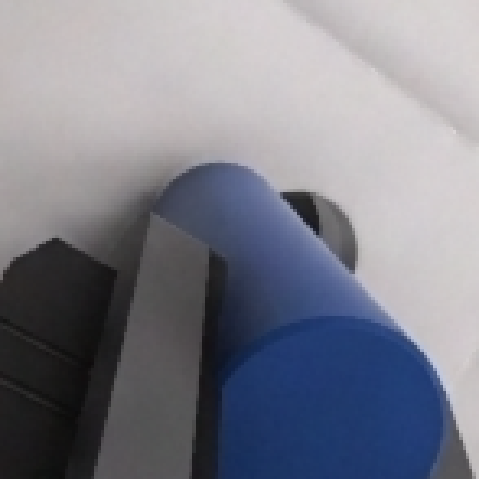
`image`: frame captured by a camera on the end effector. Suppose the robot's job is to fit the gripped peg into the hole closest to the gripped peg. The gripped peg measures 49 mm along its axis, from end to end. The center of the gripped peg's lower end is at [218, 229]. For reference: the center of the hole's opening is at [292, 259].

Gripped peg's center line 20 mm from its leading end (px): [245, 284]
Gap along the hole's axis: 1.5 mm
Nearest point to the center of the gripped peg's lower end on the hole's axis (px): [296, 263]
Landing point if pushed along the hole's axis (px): [215, 226]
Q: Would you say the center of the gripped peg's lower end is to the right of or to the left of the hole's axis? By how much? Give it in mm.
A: 9.9 mm left
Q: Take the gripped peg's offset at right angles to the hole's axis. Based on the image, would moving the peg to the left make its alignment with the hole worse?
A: Yes
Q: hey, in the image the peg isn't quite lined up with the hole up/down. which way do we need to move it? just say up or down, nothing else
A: down
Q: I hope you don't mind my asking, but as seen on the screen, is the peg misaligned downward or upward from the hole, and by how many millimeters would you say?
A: Upward, 4.8 mm
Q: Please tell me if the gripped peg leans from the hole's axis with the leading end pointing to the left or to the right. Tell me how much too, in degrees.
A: 5° right
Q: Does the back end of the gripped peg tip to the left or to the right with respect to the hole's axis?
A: Left
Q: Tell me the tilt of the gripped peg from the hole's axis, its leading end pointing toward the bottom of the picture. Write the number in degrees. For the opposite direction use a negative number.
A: -2
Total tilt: 6°
